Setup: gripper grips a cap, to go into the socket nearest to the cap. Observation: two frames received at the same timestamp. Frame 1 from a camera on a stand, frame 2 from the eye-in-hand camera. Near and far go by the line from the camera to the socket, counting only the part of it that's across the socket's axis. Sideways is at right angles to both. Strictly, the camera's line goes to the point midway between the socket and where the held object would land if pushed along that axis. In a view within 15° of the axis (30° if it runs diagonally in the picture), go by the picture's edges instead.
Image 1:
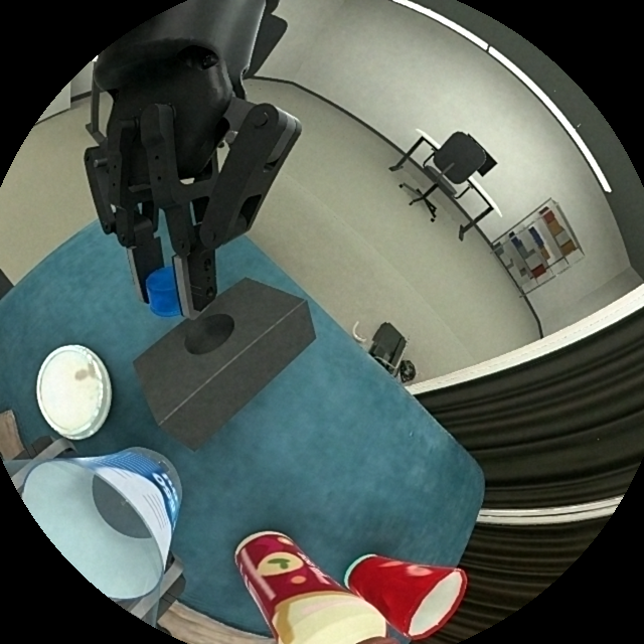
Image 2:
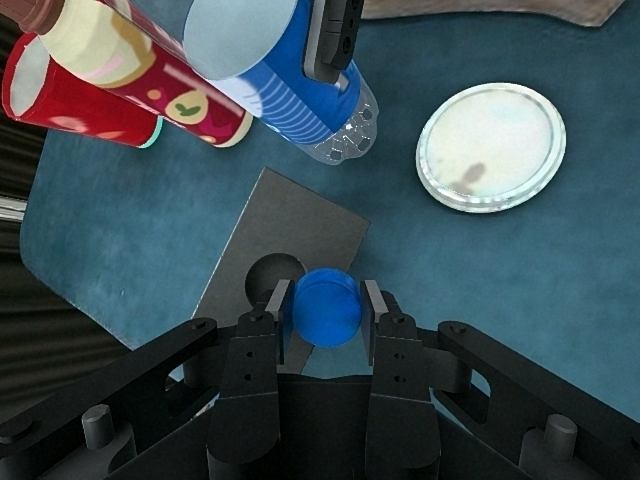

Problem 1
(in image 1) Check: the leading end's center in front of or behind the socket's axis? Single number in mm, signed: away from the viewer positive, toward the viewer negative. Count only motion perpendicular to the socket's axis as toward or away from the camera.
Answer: 19.2

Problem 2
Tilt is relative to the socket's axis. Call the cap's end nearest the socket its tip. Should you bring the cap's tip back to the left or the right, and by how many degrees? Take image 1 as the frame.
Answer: The right, 16°

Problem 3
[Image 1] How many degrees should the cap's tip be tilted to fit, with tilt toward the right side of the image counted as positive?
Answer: 16°

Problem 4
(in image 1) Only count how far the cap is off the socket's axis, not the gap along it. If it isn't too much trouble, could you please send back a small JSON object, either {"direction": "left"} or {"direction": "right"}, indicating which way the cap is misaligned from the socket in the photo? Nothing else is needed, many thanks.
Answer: {"direction": "left"}
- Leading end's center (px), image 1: (174, 301)
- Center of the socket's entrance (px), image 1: (208, 332)
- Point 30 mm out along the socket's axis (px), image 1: (185, 291)
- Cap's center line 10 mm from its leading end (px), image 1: (171, 287)
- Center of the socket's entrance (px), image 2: (278, 285)
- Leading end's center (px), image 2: (327, 299)
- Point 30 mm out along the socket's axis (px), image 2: (287, 300)
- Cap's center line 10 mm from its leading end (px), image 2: (327, 309)
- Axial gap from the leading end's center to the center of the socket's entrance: 20.4 mm
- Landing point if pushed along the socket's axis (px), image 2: (316, 289)
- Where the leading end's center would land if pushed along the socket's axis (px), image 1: (189, 326)
